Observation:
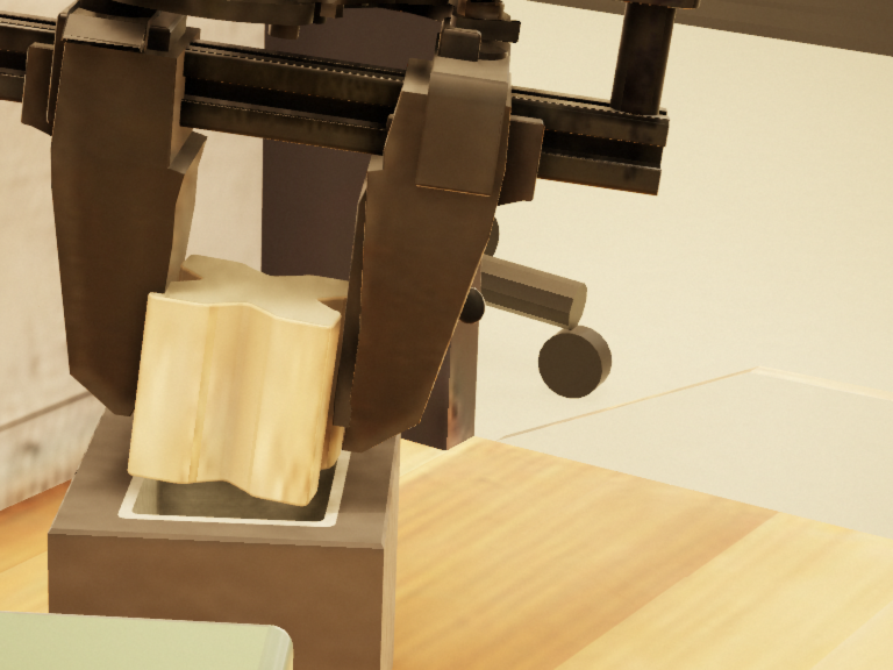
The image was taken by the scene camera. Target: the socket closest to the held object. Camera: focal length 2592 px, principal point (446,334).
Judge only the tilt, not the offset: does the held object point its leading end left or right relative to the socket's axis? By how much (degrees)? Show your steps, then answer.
Leading end at (236,464)
20 mm back along its center line: (255,323)
If it were straight, that would be at (238,323)
The difference has a component of 16.6 px right
At about 7.53 px/mm, that's 16.6 / 7.53 = 2.2 mm
Its top leans asin(2.2 / 20) = 6° that way, so its leading end points left
Answer: left, 6 degrees
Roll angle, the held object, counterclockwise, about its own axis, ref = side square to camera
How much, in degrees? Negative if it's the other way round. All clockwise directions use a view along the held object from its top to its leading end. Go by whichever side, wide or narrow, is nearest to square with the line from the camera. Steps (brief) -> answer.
Across its leading end, its midline runs from (148,447) to (325,480)
Square to the camera, that would run from (145,452) to (327,475)
So it's rolled about 10° clockwise
Answer: -10
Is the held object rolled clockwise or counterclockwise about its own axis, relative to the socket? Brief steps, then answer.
Across its leading end, its midline runs from (148,447) to (325,480)
Matched to the socket, that would run from (146,451) to (326,477)
So it's rolled about 6° clockwise
Answer: clockwise
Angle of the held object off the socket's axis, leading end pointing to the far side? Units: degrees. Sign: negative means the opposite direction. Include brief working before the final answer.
If it were straight, the held object would be seen about 69° from end-on
It's seen about 71° from end-on
Its top leans 71 - 69 = 2° to the far side, so its leading end points to the near side
Answer: -2
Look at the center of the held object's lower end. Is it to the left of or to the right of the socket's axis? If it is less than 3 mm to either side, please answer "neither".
neither
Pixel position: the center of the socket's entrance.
(238,482)
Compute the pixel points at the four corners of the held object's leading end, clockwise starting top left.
(170,422), (341,453), (308,509), (125,475)
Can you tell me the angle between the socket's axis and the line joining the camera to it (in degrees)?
68 degrees
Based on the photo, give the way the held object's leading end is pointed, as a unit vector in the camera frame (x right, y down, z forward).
[-0.14, 0.95, 0.27]
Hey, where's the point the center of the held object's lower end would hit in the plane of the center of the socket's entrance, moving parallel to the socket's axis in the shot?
(236,483)
